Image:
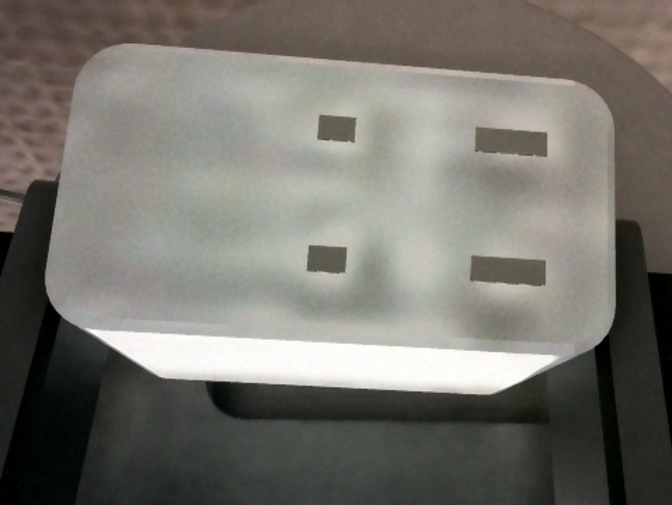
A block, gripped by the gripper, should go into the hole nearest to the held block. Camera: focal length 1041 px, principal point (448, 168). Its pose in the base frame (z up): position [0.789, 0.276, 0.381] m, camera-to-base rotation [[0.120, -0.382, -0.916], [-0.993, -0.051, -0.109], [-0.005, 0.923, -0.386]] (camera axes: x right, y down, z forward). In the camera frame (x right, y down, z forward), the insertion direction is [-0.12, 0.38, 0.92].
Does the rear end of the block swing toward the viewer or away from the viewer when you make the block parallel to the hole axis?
Away

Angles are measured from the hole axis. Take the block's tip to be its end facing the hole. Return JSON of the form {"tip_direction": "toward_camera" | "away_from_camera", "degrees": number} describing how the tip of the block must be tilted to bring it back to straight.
{"tip_direction": "toward_camera", "degrees": 6}

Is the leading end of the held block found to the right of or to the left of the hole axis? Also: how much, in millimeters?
12 mm left

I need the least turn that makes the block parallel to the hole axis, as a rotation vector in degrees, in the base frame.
[0, 6, 0]

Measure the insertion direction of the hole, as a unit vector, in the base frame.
[-1.00, 0.00, 0.00]

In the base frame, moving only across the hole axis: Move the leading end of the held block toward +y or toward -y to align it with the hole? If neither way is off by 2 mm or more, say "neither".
-y

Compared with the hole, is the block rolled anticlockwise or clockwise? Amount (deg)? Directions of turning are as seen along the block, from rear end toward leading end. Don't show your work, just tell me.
2° clockwise

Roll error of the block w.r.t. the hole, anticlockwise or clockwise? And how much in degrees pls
2° clockwise

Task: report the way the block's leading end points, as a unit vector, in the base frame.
[-0.99, 0.00, -0.11]
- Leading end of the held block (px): (336, 286)
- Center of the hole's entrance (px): (415, 304)
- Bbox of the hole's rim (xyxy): [201, 189, 618, 425]
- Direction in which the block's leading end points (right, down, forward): [-0.12, 0.28, 0.95]
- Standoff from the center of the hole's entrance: 6 mm
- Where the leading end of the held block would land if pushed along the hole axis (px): (335, 297)
